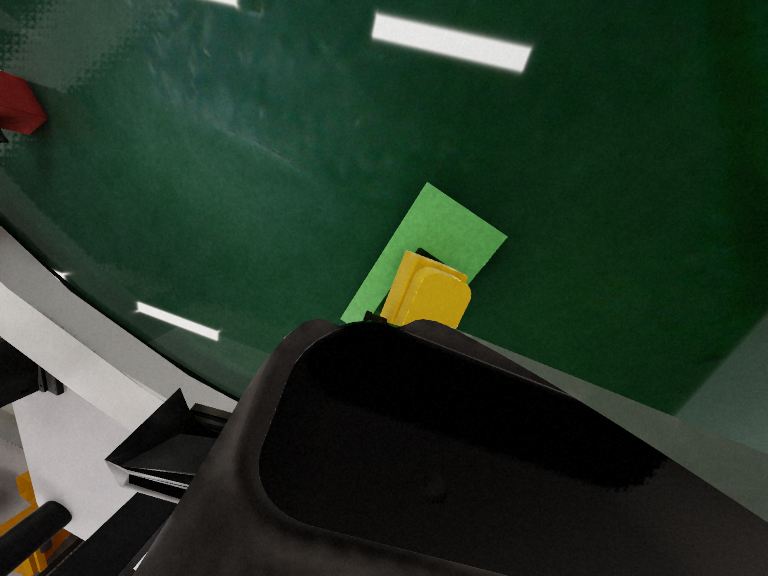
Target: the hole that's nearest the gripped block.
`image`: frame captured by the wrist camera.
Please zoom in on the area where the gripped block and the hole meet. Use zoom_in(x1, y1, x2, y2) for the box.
zoom_in(310, 200, 490, 380)
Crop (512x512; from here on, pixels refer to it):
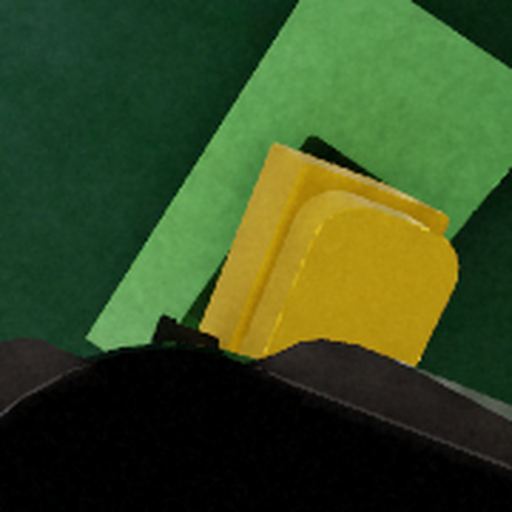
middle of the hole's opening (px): (292, 276)
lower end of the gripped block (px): (282, 279)
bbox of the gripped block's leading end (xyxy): [183, 141, 388, 403]
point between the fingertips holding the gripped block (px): (271, 387)
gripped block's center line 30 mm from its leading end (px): (306, 322)
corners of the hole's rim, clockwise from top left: (310, 132), (429, 212), (276, 403), (172, 333)
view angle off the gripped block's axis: 20.1 deg
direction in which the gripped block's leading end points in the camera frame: [-0.06, -0.26, 0.96]
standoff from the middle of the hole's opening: 8 mm
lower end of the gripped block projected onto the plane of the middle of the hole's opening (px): (285, 270)
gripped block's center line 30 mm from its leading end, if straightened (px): (272, 323)
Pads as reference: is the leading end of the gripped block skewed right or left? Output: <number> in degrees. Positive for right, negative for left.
-0.6
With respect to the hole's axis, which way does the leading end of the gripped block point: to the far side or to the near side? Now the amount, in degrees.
far side, 3.1 deg
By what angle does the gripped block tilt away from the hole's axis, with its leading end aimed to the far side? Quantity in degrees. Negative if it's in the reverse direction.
3.1
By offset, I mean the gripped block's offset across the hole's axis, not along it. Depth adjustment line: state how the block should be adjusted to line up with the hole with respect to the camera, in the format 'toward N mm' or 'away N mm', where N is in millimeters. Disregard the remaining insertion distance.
away 1 mm
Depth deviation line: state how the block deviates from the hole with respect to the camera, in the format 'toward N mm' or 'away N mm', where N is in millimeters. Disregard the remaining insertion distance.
toward 1 mm
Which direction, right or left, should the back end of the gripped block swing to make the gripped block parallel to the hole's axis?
left
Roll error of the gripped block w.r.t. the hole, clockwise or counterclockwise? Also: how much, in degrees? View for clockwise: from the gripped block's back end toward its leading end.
counterclockwise, 12.1 deg
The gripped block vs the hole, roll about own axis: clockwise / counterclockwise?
counterclockwise
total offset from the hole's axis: 3 mm
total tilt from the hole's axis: 13.8 deg
